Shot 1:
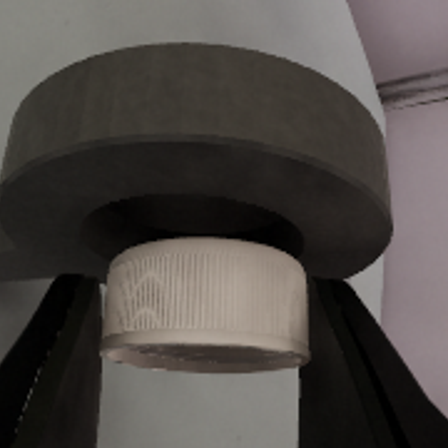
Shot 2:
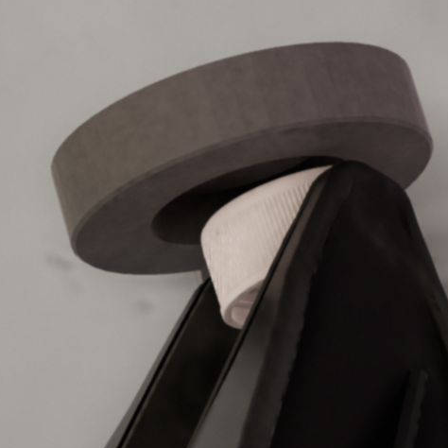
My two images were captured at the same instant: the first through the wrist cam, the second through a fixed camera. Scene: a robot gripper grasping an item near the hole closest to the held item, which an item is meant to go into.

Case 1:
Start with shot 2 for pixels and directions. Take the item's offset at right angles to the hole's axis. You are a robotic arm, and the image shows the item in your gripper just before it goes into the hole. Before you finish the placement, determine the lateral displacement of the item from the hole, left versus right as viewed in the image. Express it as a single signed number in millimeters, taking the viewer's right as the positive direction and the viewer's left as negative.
+5.1 mm
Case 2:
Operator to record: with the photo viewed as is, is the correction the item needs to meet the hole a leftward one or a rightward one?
Leftward
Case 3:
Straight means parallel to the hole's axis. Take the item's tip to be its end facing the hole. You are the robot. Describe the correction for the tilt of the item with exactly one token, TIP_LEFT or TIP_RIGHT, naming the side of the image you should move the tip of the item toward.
TIP_RIGHT
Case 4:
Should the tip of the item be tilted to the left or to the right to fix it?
The tip should be tilted to the right.
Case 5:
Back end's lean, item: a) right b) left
a
